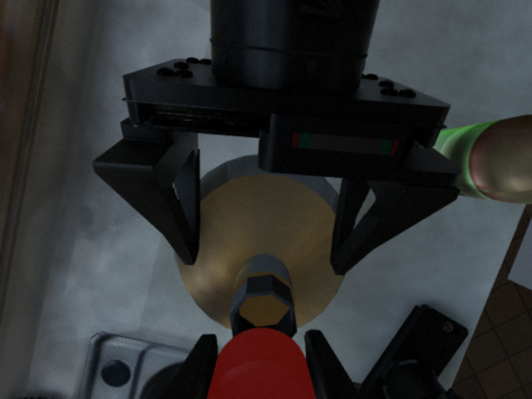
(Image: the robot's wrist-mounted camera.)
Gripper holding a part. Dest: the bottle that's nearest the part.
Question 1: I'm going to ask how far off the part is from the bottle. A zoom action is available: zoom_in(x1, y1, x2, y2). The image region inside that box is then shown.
zoom_in(200, 220, 360, 380)
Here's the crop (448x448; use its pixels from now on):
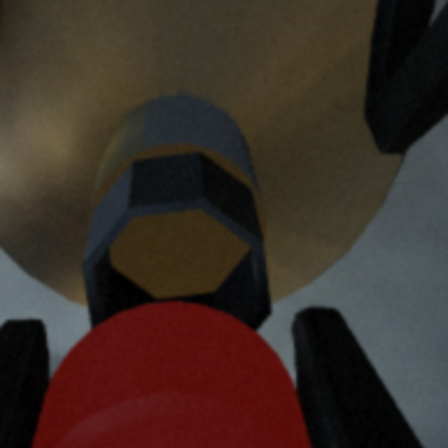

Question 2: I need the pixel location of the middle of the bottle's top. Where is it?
(177, 289)

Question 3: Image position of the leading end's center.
(171, 422)

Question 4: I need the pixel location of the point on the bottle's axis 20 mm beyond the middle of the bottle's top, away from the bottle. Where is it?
(178, 392)

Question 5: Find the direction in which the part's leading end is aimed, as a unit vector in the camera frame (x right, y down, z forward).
[-0.02, -0.01, 1.00]

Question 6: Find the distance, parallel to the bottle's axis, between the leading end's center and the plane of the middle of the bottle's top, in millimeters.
10.8 mm

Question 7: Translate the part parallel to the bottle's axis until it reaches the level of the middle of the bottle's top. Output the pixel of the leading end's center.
(171, 364)

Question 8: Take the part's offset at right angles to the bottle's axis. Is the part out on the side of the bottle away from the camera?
Yes

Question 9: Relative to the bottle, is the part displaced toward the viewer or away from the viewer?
Away from the viewer

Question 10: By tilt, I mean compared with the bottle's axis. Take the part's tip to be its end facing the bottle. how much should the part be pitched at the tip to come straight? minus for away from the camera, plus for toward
+6.2°

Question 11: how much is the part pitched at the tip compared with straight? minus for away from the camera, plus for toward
-6.2°
